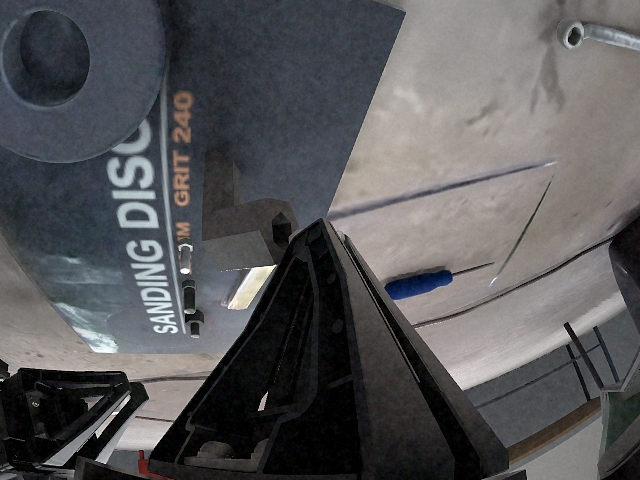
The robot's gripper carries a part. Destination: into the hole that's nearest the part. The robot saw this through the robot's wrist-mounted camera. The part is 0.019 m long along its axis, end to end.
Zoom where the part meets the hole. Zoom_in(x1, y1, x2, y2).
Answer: zoom_in(240, 190, 340, 290)
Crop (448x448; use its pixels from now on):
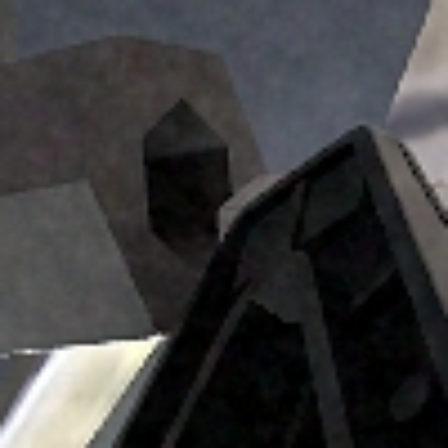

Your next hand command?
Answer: Swing the part's back end 15° to the far side, pivoting on its leading end. Shift the part 5.1 mm toward the top of the picture and 1.8 mm to the near side. Then guide it straight in.
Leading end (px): (255, 242)
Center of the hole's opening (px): (190, 185)
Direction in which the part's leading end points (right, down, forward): [-0.74, 0.10, 0.67]
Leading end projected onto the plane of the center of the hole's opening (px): (213, 248)
